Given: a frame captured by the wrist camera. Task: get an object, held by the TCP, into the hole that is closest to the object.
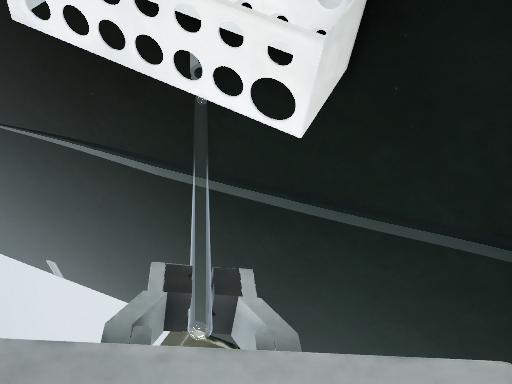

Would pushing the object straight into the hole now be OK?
Yes. It's lined up and straight, so guide it straight in.
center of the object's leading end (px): [200, 98]
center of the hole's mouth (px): [200, 73]
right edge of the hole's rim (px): [205, 72]
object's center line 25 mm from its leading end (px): [200, 113]
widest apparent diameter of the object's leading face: 11 px
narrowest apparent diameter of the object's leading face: 10 px
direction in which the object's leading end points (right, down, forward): [-0.09, -0.53, 0.84]
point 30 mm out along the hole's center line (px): [201, 87]
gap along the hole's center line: 51 mm
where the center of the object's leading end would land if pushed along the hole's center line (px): [199, 72]
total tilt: 1.7°
